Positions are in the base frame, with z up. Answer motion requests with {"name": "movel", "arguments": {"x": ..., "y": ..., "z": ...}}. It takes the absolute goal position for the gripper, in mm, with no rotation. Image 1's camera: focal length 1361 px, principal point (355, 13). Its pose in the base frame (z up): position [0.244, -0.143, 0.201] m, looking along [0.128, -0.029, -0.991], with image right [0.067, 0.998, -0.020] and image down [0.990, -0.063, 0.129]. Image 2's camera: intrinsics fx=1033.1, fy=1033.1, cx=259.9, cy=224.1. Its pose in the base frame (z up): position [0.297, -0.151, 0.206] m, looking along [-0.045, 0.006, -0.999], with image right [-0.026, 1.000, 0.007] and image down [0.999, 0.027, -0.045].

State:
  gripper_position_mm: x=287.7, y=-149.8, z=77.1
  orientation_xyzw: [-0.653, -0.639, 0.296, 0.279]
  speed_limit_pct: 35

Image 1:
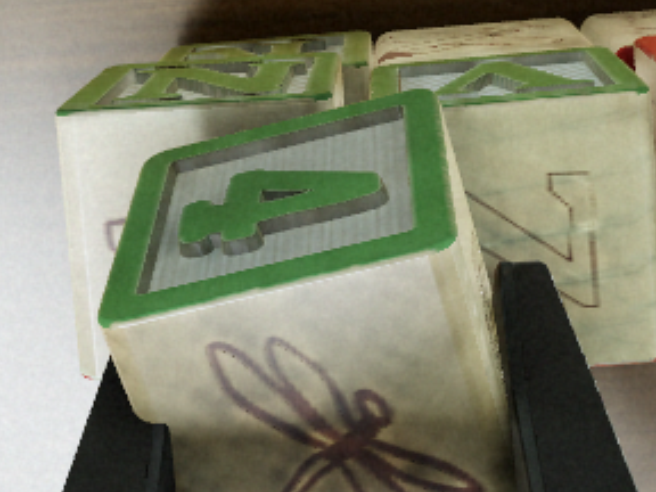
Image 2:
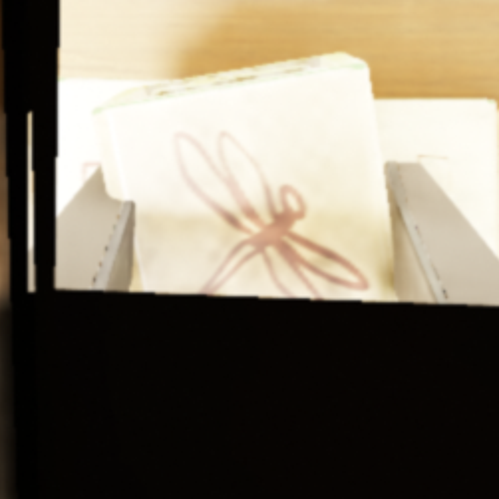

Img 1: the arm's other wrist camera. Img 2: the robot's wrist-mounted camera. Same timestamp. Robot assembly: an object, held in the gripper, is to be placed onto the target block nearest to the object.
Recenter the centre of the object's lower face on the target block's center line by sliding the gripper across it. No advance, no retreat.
{"name": "movel", "arguments": {"x": 288.2, "y": -163.6, "z": 77.1}}
